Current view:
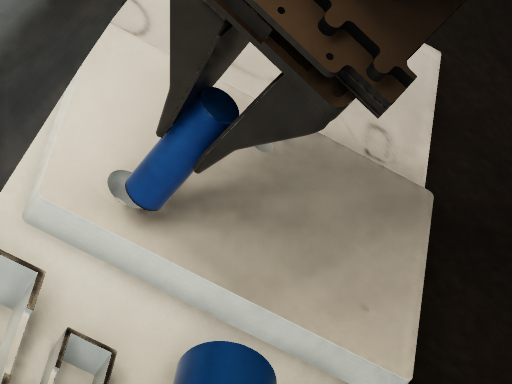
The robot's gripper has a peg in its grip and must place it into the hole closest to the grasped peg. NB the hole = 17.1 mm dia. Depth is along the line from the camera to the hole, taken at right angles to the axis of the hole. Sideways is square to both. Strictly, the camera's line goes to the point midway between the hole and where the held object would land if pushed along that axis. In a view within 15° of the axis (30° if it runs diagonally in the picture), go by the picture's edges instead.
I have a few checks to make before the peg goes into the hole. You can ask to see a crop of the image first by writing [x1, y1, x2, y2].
[10, 60, 250, 300]
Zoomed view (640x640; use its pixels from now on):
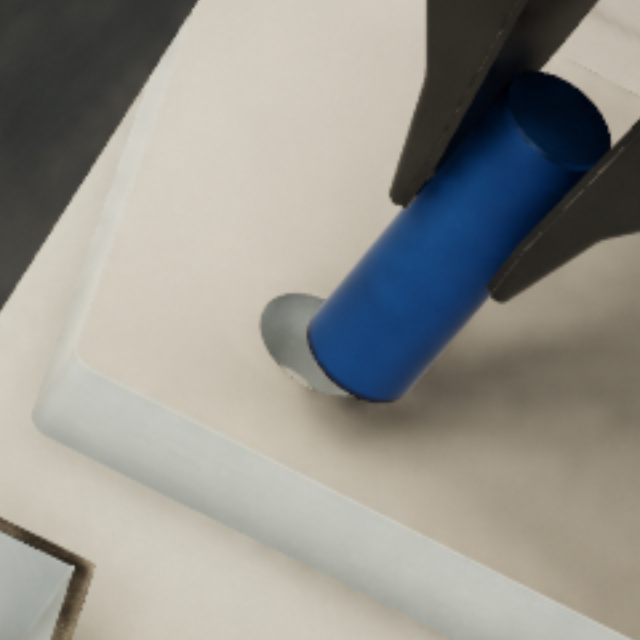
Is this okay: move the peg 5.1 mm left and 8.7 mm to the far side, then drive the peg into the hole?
Not yet. Swing the peg's rear end 4° left, pivoting on its bottom. Then make that move, and slide it straight in.
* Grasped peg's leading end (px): (358, 356)
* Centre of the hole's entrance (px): (319, 343)
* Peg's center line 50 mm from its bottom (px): (558, 119)
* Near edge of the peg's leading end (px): (335, 388)
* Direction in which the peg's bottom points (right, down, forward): [-0.53, 0.59, 0.61]
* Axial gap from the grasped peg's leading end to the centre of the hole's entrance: 9.4 mm
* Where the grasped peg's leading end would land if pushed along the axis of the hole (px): (326, 400)
